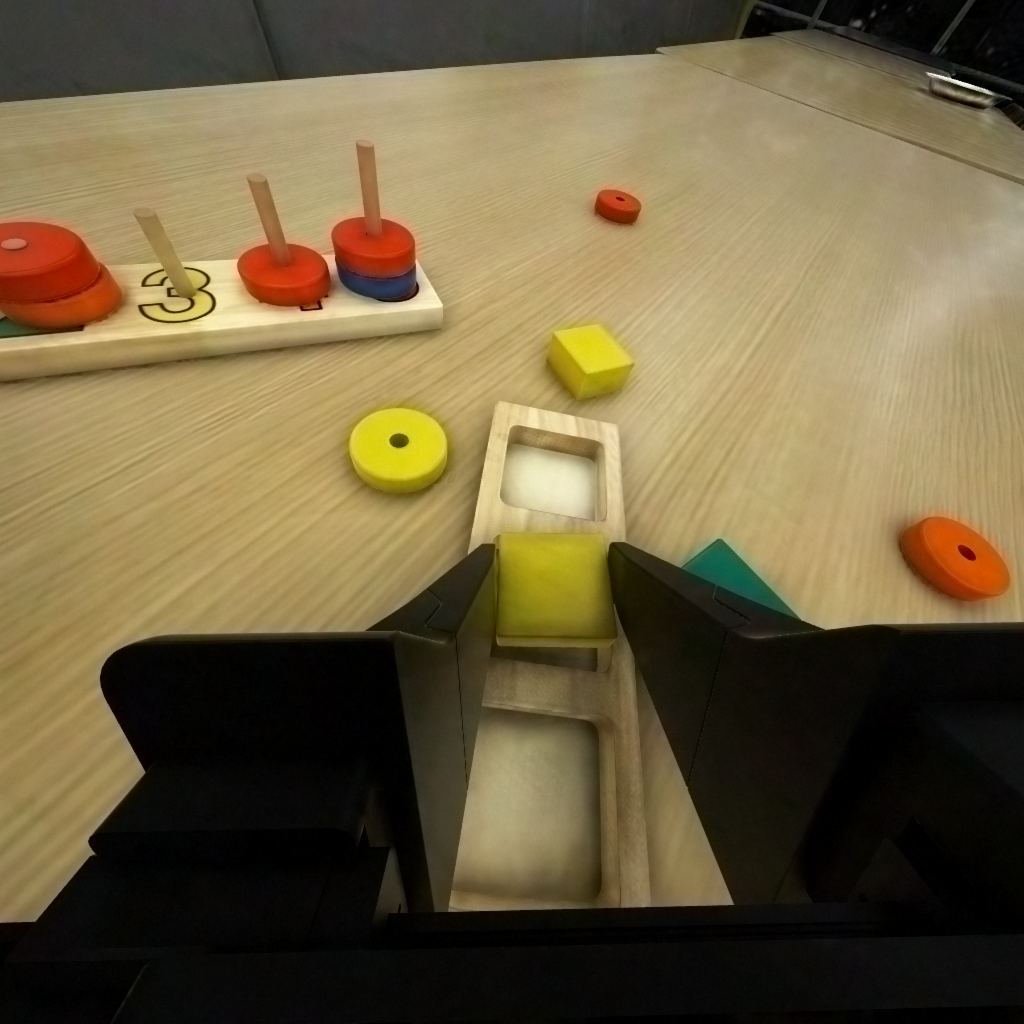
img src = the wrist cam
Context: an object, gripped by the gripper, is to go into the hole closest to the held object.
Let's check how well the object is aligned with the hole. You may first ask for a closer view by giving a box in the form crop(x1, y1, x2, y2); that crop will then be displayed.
crop(420, 450, 690, 720)
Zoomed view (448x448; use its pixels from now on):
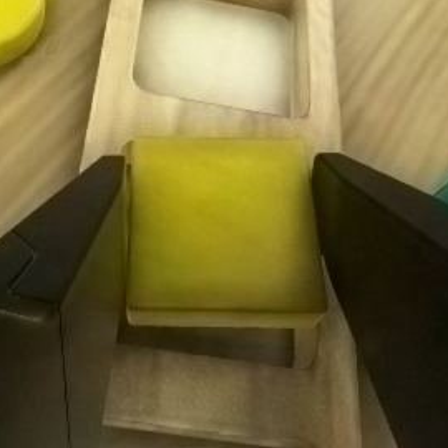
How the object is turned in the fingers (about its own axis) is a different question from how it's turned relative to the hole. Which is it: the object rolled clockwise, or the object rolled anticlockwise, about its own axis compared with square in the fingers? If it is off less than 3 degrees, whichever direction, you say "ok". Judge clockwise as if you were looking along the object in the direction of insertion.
ok
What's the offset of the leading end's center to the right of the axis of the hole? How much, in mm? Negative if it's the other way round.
0.0
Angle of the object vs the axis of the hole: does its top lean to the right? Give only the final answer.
No
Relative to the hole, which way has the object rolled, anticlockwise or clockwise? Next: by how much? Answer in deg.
Anticlockwise, 5 degrees
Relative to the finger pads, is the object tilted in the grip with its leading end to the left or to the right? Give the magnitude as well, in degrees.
0 degrees
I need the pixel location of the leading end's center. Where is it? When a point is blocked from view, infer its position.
[217, 239]
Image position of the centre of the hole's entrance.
[213, 244]
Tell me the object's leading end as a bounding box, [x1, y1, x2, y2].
[127, 161, 315, 329]
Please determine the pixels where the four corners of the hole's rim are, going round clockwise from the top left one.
[122, 135], [313, 168], [319, 373], [91, 339]
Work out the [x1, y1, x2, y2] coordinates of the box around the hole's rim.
[91, 135, 319, 373]
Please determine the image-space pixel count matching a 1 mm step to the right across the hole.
5.2
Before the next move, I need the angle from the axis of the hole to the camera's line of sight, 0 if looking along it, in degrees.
24 degrees
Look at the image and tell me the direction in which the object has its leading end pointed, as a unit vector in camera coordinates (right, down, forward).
[-0.01, 0.55, 0.83]
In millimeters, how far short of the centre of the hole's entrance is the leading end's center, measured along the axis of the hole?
3.1 mm
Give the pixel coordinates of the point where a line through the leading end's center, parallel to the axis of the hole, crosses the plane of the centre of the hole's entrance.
[213, 244]
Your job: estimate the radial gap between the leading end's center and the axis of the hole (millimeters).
0.0 mm
